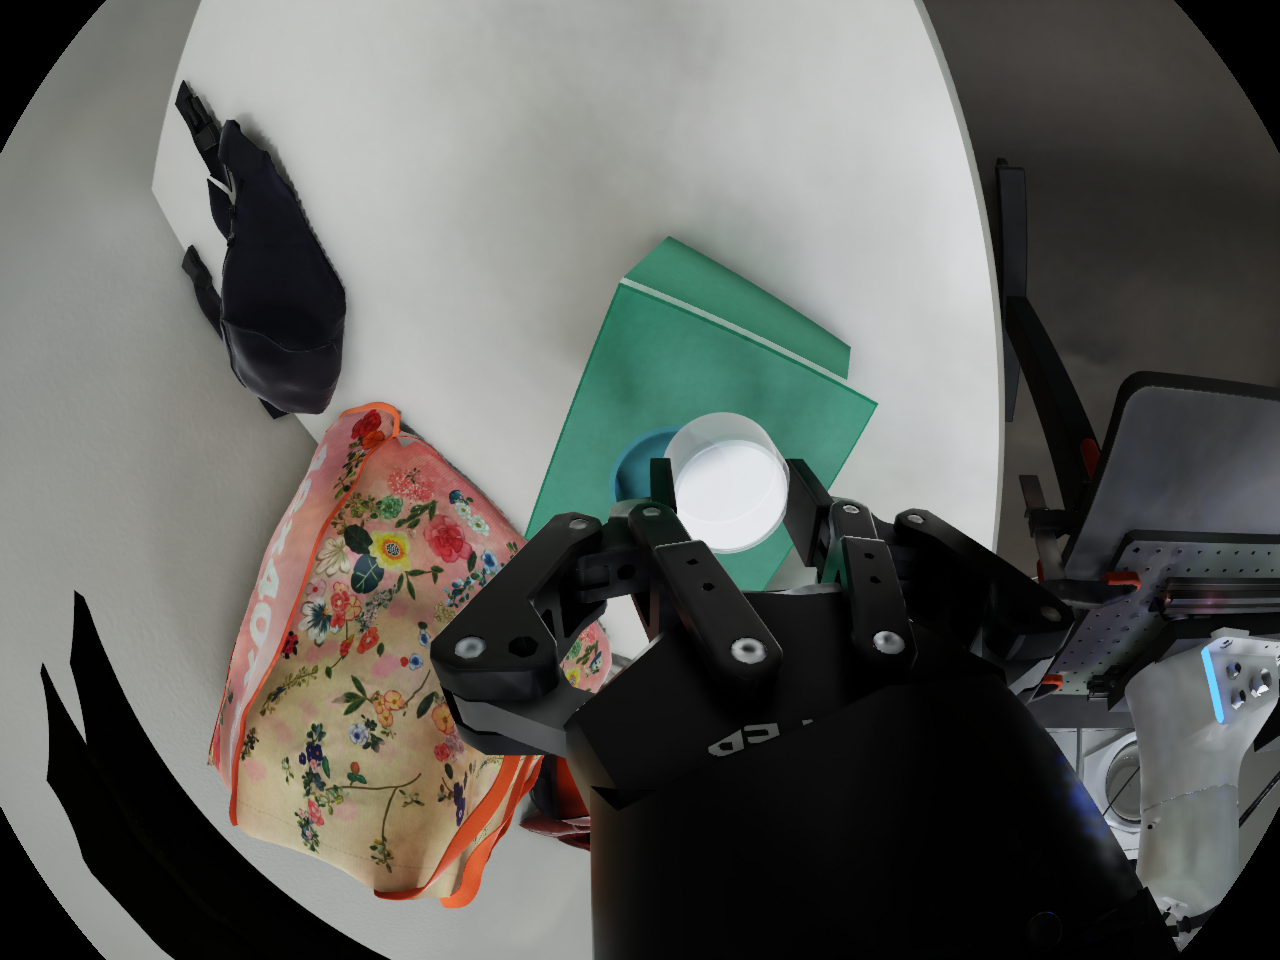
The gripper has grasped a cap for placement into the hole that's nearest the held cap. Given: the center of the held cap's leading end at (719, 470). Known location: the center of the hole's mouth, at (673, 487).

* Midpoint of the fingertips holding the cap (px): (726, 482)
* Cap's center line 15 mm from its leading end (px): (726, 485)
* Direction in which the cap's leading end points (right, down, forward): [0.00, -0.37, 0.93]
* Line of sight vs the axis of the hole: 27.6°
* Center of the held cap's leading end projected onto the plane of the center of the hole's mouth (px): (718, 466)
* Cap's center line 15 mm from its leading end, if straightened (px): (725, 488)

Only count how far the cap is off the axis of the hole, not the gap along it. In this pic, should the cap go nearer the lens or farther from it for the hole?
Farther

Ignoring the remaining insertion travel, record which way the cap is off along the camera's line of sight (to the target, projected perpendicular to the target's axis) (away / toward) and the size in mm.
Toward, 5.0 mm

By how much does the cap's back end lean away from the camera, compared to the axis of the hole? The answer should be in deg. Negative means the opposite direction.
-4.5

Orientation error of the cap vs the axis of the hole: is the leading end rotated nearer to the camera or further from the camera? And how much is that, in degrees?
Further, 4.5°
